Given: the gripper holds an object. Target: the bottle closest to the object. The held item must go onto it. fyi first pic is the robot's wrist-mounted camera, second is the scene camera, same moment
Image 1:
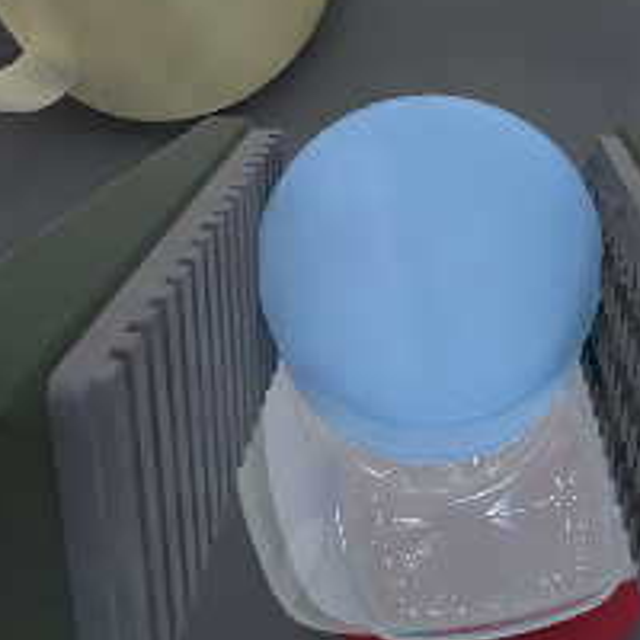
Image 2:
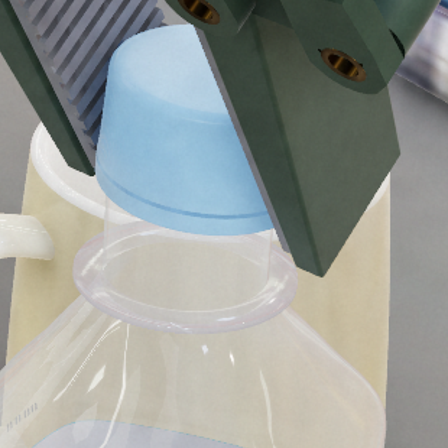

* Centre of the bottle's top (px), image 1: (434, 366)
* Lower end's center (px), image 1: (429, 315)
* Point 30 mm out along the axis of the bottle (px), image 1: (410, 284)
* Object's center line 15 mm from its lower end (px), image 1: (429, 267)
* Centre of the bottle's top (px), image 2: (185, 268)
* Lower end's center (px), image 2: (200, 182)
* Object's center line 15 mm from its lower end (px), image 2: (213, 92)
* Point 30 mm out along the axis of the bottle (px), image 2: (197, 86)
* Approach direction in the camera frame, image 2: [-0.04, 0.89, 0.46]
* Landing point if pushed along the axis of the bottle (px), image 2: (195, 265)
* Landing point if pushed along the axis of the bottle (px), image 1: (438, 350)
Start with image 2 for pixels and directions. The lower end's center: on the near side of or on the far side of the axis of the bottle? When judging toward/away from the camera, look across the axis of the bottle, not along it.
Far side
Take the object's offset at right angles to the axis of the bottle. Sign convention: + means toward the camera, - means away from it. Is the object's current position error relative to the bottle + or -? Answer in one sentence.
The error is -.
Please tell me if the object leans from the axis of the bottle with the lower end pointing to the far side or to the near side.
Far side
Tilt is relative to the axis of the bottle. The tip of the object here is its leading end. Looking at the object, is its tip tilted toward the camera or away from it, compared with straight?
away
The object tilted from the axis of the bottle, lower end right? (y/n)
No
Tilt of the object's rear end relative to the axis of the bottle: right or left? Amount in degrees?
Right, 3.6 degrees
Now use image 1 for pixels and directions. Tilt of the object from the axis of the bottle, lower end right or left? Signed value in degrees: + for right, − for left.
-4.0
